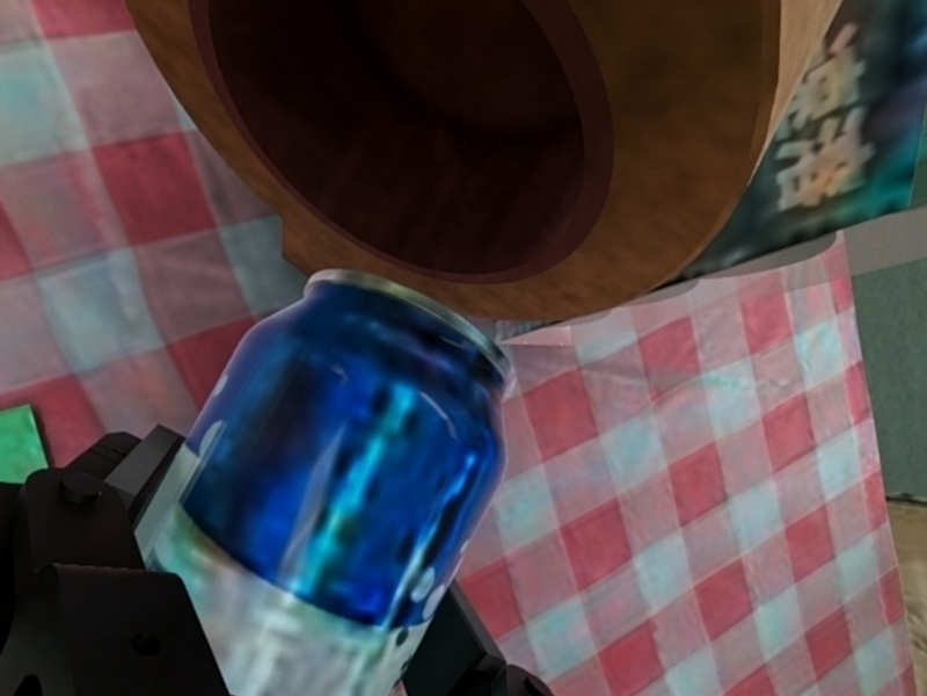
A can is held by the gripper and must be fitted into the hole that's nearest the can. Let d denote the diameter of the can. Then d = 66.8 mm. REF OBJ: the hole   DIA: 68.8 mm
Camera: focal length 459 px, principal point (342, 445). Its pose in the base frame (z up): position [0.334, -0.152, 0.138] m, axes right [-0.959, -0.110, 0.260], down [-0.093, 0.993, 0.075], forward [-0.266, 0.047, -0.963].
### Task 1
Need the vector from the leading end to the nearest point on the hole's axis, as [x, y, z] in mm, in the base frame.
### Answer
[25.1, -10.9, 22.7]
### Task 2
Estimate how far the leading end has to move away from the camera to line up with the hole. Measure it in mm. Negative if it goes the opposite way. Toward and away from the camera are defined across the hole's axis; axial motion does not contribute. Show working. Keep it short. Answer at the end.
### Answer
Leading end at (408, 339), hole at (384, 150)
Gap along the axis ≈ 18.3 mm
Pushed straight in, it lands at (443, 274)
Its miss has a component of 73.0 px away from the camera
Scale that way ≈ 2.69 px/mm
Offset = 73.0 / 2.69 = 27.1 mm
So: -27.1
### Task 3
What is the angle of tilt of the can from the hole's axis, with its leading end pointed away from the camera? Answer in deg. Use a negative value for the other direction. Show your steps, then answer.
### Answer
If it were straight, the can would be seen about 71° from end-on
It's seen about 72° from end-on
Its tail end leans 72 - 71 = 1° away from the camera, so its leading end points toward the camera
So: -1
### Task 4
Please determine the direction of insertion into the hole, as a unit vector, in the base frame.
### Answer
[-0.40, -0.92, 0.00]
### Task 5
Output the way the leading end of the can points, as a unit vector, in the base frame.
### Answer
[-0.38, -0.92, 0.00]
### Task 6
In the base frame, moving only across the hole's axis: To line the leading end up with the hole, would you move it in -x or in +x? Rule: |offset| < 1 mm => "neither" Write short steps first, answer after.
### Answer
Move right ≈ -23.1 mm, along [-0.90, 0.39, 0.17]
Move away from the camera ≈ -27.1 mm, along [-0.16, 0.07, -0.99]
x: -23.1 × -0.9 + -27.1 × -0.16 = 25.1 mm
So: +x
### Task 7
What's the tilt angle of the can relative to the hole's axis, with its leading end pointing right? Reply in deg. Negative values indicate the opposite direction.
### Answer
-1
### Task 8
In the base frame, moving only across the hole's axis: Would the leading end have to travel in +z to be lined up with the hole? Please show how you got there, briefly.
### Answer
Move right ≈ -23.1 mm, along [-0.90, 0.39, 0.17]
Move away from the camera ≈ -27.1 mm, along [-0.16, 0.07, -0.99]
z: -23.1 × 0.17 + -27.1 × -0.99 = 22.9 mm
So: Yes
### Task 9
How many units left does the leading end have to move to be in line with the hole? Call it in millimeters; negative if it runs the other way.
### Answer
23.1
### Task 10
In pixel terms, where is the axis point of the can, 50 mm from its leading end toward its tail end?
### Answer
(309, 526)
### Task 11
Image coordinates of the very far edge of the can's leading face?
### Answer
(385, 361)
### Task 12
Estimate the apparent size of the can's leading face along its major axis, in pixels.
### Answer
232 px
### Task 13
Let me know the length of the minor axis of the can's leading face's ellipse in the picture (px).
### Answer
78 px
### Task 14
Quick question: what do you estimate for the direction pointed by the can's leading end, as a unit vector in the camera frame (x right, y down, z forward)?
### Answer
[0.47, -0.88, 0.06]
